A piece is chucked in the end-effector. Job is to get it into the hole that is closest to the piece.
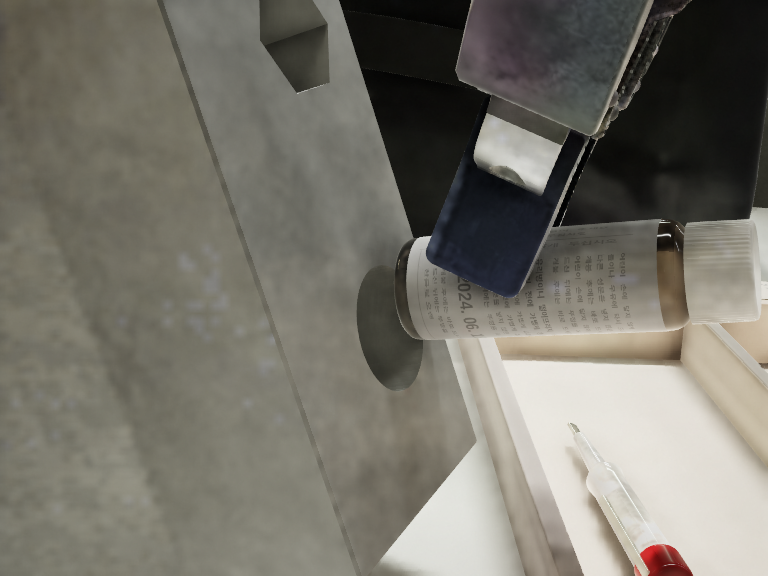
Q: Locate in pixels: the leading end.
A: (410, 289)

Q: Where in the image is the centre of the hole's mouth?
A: (391, 327)

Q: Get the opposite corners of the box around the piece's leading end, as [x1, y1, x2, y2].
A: [391, 239, 427, 339]

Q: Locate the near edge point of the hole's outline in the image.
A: (358, 334)

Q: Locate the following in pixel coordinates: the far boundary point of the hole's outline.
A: (421, 321)

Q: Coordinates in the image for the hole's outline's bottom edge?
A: (402, 390)

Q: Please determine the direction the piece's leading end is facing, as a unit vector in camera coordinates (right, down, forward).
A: [-0.92, 0.05, 0.39]

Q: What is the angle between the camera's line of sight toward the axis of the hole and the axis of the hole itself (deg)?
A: 60

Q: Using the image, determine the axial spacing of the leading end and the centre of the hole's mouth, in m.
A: 0.0033

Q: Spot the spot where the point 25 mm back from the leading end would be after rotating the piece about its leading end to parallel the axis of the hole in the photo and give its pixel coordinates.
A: (507, 270)

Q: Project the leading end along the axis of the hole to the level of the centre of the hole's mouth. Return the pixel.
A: (398, 291)

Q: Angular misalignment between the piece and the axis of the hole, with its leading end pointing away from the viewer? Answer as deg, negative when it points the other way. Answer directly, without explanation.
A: -7

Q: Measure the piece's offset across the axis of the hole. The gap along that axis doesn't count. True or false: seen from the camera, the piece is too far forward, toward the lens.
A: False

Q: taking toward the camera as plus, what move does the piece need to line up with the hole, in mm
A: +6.2 mm

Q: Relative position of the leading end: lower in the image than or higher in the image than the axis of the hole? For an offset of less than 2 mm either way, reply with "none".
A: Higher

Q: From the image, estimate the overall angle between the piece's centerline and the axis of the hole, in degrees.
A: 10
